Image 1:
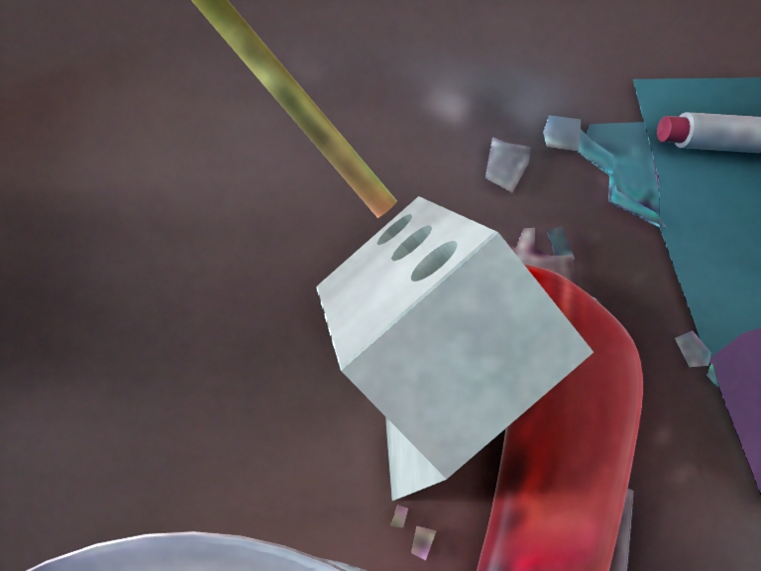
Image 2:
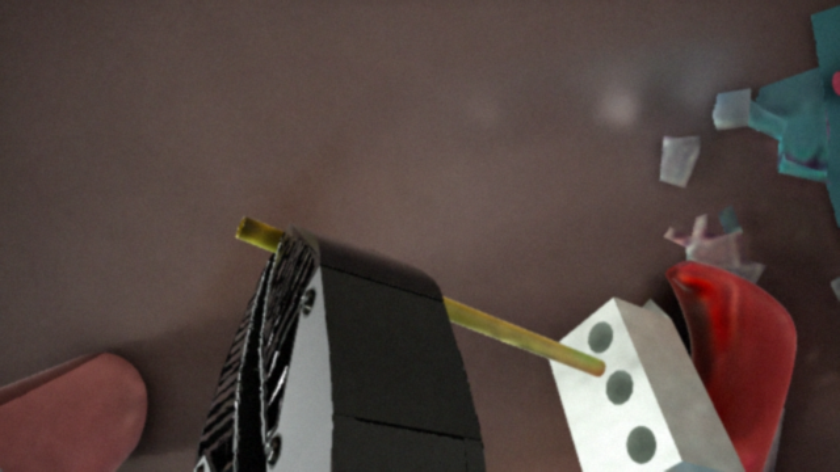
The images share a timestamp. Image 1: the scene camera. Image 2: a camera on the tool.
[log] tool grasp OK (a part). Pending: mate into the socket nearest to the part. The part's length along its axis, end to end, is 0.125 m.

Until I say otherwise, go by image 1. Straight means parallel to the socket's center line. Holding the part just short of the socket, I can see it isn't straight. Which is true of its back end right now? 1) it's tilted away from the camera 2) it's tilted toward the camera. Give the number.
1
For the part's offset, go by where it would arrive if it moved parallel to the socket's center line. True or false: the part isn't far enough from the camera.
False
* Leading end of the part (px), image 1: (387, 209)
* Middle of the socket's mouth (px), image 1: (411, 243)
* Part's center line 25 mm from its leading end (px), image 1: (314, 122)
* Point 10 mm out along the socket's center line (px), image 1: (383, 209)
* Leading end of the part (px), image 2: (599, 368)
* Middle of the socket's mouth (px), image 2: (619, 387)
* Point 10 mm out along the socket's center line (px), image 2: (598, 380)
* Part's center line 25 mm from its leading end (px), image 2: (542, 346)
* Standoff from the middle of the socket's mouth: 8.5 mm
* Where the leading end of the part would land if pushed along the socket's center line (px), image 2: (617, 374)
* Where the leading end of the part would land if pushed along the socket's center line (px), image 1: (410, 236)
